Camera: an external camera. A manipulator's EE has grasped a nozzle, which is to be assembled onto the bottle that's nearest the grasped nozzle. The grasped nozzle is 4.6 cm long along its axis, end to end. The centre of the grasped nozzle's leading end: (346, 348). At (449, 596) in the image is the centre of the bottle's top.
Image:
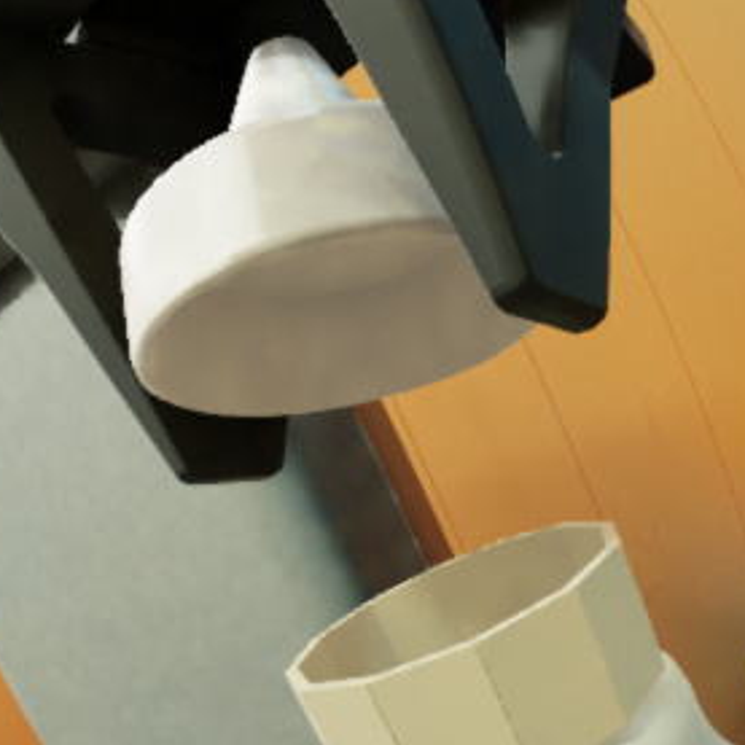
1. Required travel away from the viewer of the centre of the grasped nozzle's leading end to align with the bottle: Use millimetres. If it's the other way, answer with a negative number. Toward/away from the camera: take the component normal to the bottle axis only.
0.9
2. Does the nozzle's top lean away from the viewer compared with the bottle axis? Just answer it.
Yes
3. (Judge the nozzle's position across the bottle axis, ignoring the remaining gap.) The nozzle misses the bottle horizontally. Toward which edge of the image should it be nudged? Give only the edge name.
left
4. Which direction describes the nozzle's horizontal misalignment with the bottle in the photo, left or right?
Right
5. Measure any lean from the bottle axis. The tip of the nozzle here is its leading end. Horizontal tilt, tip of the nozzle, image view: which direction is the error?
Left
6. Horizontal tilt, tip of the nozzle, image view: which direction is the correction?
Right
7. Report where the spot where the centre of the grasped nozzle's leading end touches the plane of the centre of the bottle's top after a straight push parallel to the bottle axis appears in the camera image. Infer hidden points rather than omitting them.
(461, 592)
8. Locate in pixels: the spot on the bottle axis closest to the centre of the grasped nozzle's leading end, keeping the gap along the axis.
(335, 354)
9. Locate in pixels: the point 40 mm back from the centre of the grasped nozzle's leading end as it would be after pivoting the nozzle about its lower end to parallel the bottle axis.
(193, 50)
